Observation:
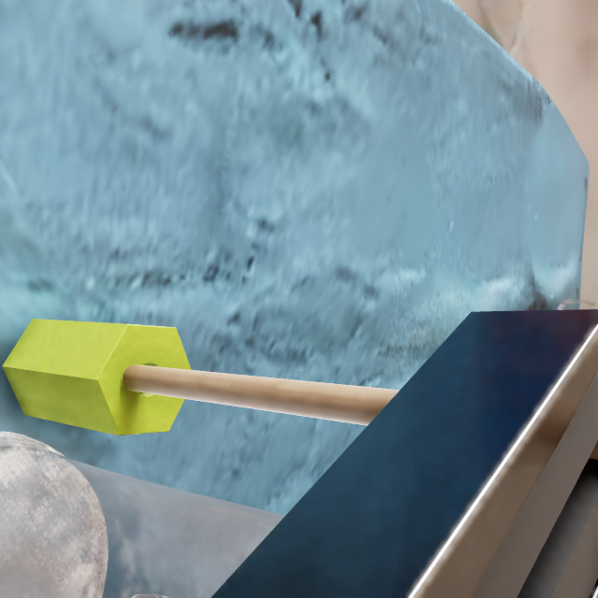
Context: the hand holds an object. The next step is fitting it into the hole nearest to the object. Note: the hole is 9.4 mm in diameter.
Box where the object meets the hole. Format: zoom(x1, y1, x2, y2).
zoom(80, 310, 220, 450)
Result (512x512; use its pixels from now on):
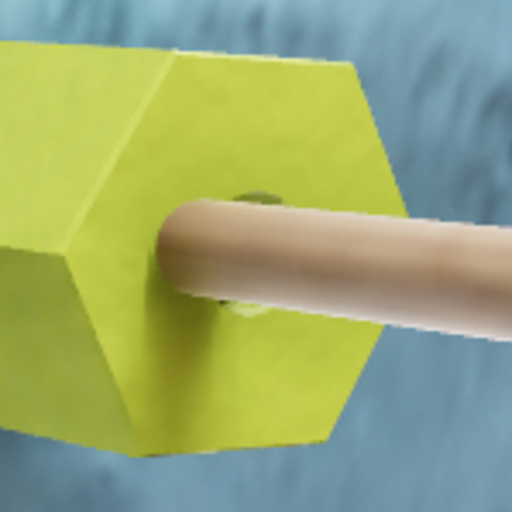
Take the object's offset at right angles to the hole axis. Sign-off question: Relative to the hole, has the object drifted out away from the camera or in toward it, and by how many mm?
In toward the camera, 6.1 mm
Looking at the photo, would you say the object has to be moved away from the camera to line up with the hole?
Yes
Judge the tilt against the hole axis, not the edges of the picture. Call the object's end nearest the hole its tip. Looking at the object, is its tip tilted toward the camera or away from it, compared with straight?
away
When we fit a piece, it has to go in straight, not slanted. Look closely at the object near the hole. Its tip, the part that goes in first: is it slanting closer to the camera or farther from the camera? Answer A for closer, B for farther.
B
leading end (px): (194, 246)
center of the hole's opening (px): (254, 253)
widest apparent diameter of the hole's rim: 127 px
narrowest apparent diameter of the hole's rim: 98 px
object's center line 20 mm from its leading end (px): (344, 264)
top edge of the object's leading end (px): (202, 198)
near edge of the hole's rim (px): (203, 246)
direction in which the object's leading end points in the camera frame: [-0.67, 0.02, 0.74]
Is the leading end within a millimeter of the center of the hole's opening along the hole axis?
yes
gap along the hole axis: 0.7 mm
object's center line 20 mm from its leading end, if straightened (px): (380, 271)
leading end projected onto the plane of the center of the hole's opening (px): (188, 245)
